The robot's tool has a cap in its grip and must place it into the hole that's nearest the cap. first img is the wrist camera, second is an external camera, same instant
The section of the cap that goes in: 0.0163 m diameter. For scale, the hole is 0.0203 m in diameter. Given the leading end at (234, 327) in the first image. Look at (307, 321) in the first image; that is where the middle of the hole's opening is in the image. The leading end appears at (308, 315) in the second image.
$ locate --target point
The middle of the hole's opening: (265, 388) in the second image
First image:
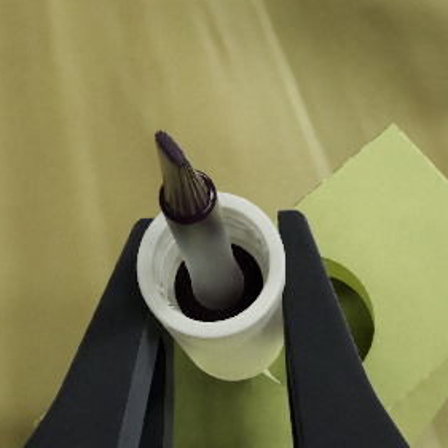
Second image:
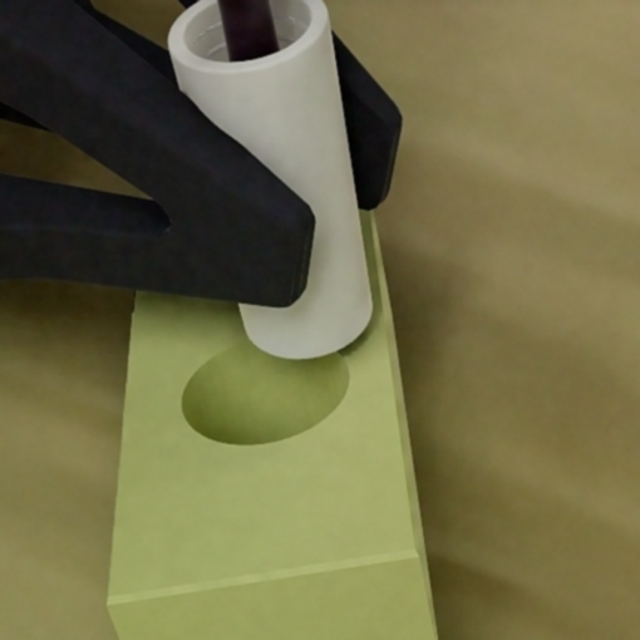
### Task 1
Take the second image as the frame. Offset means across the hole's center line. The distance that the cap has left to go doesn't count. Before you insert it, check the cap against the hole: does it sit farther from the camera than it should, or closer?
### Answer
Farther
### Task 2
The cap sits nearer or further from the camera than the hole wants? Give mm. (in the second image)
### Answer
Further, 8 mm.
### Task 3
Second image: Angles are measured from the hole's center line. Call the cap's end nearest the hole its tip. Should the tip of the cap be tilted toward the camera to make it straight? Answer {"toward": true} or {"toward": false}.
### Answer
{"toward": true}
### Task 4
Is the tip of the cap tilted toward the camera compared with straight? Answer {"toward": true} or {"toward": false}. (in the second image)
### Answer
{"toward": false}
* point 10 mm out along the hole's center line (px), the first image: (303, 313)
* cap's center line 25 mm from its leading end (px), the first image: (221, 292)
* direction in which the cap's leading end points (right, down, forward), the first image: [0.07, 0.39, 0.92]
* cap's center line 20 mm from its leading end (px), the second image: (280, 184)
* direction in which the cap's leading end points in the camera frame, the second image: [0.16, 0.70, 0.69]
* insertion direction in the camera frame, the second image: [0.19, 0.76, 0.62]
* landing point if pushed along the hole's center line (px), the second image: (312, 333)
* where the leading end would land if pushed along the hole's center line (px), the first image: (236, 329)
